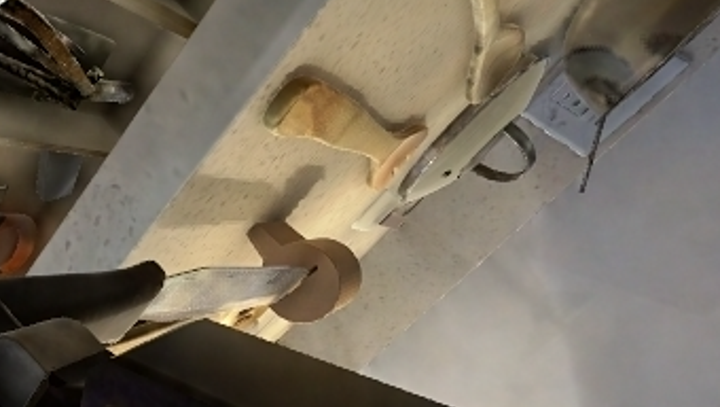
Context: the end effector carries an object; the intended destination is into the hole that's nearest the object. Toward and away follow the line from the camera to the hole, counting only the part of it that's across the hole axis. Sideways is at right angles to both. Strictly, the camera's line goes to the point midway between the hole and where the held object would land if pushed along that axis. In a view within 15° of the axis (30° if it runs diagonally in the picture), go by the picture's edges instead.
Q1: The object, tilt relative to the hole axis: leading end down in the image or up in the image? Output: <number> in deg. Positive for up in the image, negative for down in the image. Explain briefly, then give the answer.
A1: Leading end at (295, 283)
50 mm back along its center line: (258, 291)
If it were straight, that would be at (259, 296)
The difference has a component of 5.6 px up in the image
At about 2.22 px/mm, that's 5.6 / 2.22 = 2.5 mm
Its tail end leans asin(2.5 / 50) = 3° that way, so its leading end points down in the image
So: -3
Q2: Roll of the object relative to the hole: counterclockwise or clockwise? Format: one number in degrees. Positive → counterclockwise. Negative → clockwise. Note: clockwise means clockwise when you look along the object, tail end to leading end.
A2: 6
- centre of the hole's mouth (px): (297, 283)
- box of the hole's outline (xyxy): [279, 265, 317, 300]
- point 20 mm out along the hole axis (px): (285, 287)
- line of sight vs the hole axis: 19 degrees
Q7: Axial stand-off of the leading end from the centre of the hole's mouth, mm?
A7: Can't tell exactly from this far: roughly 0 to 12 mm. A closer look would settle it.
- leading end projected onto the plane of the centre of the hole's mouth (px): (297, 283)
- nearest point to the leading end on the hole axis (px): (295, 283)
